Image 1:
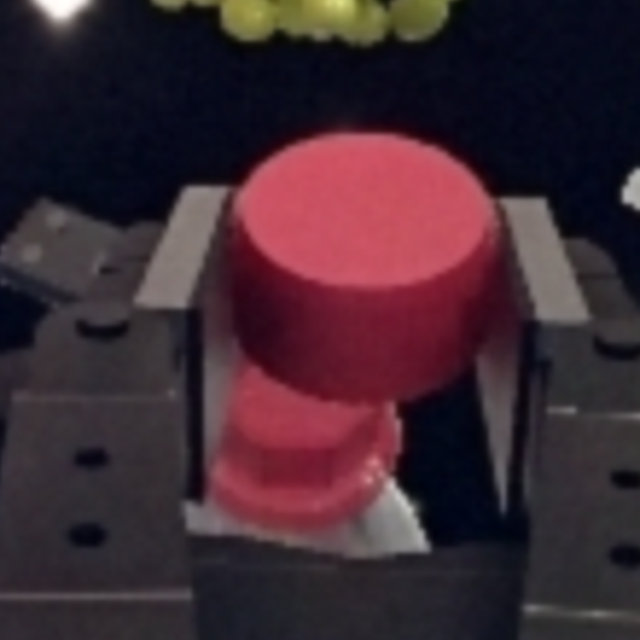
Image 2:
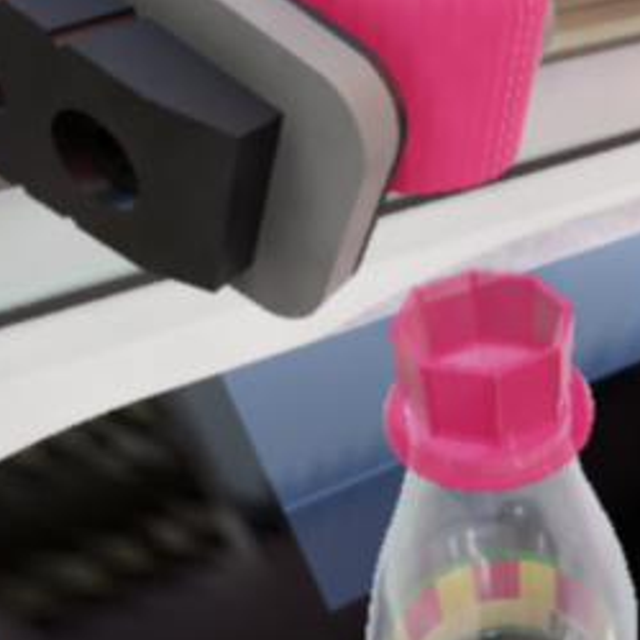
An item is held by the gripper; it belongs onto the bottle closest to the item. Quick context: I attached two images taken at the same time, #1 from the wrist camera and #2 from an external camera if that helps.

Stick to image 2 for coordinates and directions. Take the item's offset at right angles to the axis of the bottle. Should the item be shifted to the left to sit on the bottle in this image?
No
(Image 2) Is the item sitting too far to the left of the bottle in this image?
Yes
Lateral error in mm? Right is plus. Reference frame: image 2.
-9.9 mm
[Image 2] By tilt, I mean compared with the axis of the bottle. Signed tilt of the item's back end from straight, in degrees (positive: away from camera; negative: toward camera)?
-2°
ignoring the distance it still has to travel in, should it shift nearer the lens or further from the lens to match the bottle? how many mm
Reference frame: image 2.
further from the lens, 2.5 mm
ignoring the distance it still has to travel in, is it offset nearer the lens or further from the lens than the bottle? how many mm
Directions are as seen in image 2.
nearer the lens, 2.5 mm
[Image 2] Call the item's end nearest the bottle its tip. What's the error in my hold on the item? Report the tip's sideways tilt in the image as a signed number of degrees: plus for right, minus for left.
-12°
